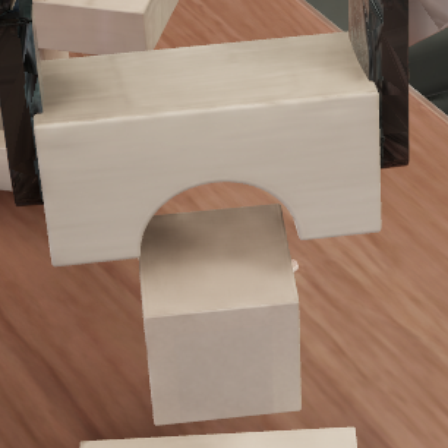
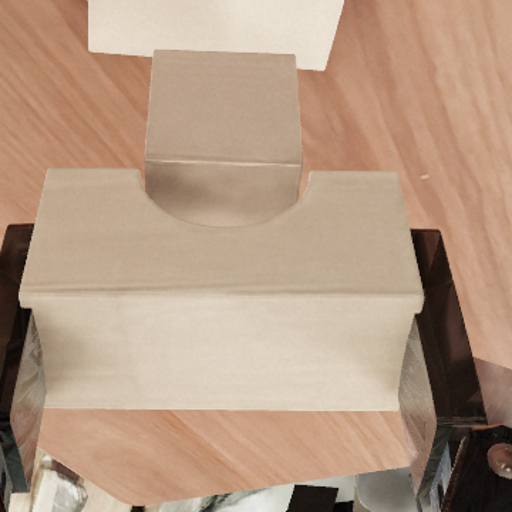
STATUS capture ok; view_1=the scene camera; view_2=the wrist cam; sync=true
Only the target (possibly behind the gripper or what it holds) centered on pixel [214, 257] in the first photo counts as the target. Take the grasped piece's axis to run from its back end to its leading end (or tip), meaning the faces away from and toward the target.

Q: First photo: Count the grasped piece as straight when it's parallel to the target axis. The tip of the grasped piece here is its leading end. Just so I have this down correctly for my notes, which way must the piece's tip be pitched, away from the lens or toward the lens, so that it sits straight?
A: Away
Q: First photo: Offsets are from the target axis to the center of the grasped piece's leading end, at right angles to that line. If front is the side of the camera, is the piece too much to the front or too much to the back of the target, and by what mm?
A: Too much to the back, 4.8 mm.
